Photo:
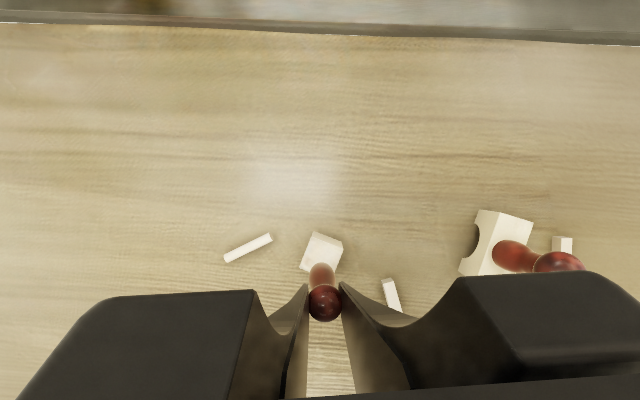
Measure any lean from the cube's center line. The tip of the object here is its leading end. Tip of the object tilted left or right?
Left

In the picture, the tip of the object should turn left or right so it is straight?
right

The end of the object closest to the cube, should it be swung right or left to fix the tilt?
It should be swung right.

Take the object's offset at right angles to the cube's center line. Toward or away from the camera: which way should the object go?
Toward the camera

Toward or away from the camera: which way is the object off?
Away from the camera

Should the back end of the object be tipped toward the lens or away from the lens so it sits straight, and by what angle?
Away from the lens, 6°

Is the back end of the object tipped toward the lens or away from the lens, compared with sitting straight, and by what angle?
Toward the lens, 6°
